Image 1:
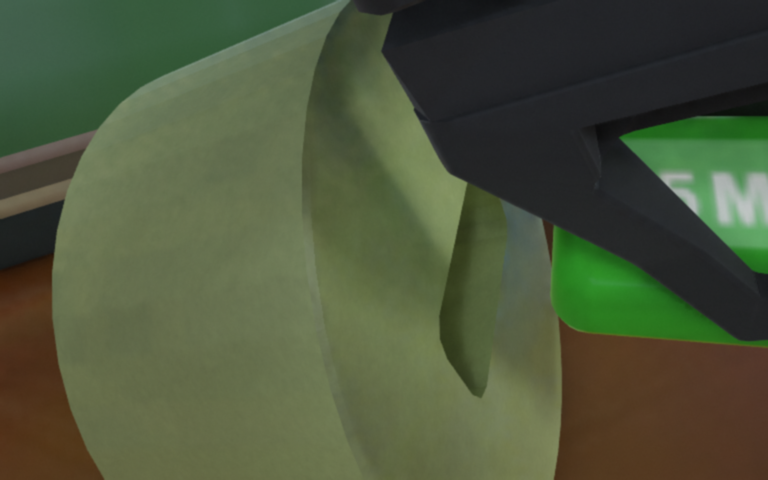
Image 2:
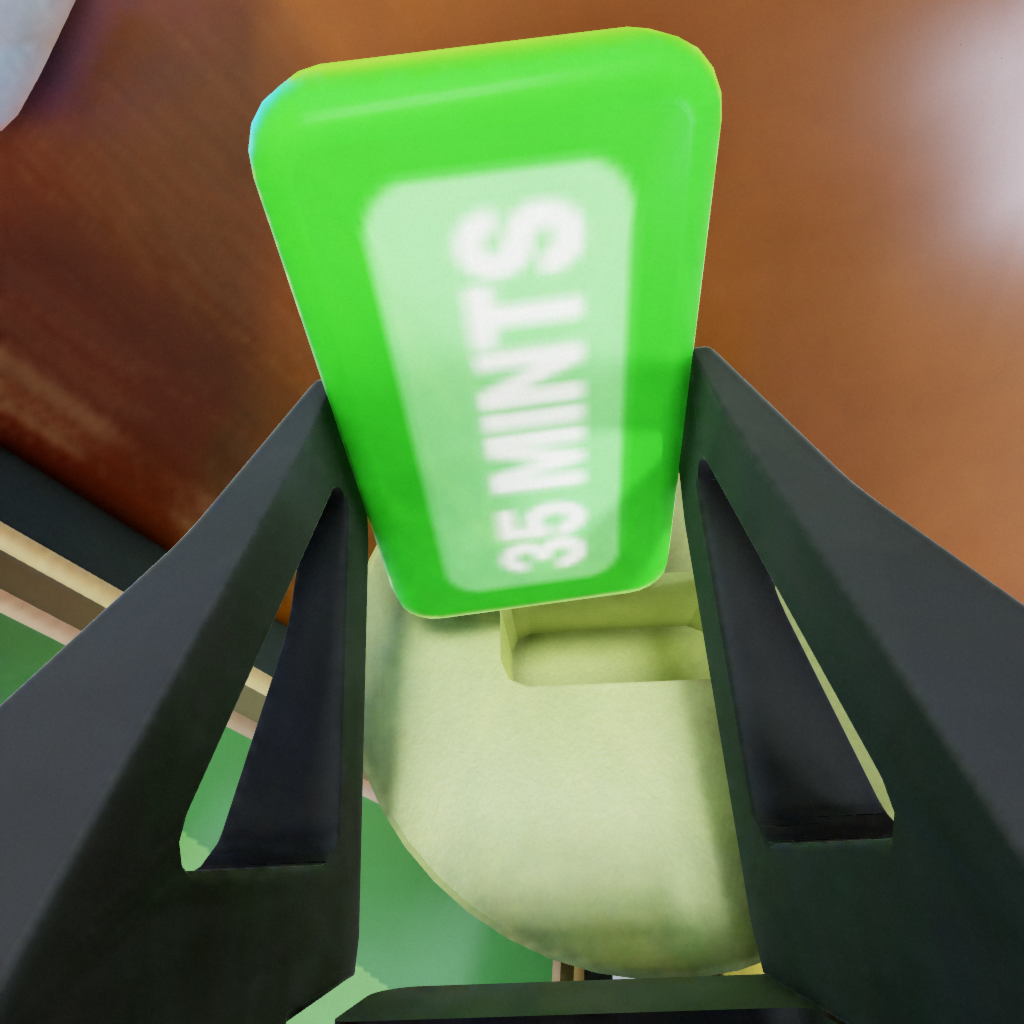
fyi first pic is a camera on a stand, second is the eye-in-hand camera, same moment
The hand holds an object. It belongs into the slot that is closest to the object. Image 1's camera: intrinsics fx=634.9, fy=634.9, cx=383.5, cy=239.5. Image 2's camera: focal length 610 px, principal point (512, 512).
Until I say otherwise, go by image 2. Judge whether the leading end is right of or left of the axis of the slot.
left
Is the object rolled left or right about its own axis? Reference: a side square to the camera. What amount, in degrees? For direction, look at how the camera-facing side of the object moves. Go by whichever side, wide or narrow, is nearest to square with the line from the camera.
right, 3°
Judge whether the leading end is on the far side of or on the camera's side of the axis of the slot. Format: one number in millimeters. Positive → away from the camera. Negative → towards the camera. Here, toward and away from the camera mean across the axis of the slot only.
4
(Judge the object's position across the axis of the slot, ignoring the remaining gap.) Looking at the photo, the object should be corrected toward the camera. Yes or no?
Yes
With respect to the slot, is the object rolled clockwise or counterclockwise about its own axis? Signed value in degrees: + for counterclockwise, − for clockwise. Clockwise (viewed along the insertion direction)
6
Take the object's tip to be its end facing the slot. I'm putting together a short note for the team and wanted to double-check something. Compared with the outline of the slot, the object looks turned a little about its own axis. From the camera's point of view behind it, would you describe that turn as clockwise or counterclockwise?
Counterclockwise
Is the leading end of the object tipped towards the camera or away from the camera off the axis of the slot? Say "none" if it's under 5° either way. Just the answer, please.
towards
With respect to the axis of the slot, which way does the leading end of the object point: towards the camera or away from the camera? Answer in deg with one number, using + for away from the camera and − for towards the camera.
-19
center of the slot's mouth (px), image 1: (478, 269)
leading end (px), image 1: (554, 217)
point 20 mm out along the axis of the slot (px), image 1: (578, 252)
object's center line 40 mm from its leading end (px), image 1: (758, 225)
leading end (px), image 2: (530, 574)
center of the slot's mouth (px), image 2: (626, 626)
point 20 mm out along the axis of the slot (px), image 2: (637, 589)
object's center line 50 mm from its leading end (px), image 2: (504, 327)
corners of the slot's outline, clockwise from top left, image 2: (499, 581), (744, 568), (768, 676), (501, 687)
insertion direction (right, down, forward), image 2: [0.07, 0.48, 0.88]
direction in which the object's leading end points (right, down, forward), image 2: [0.09, 0.74, 0.67]
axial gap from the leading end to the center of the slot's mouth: 12 mm
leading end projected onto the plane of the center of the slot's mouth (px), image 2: (532, 597)
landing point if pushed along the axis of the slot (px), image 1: (500, 228)
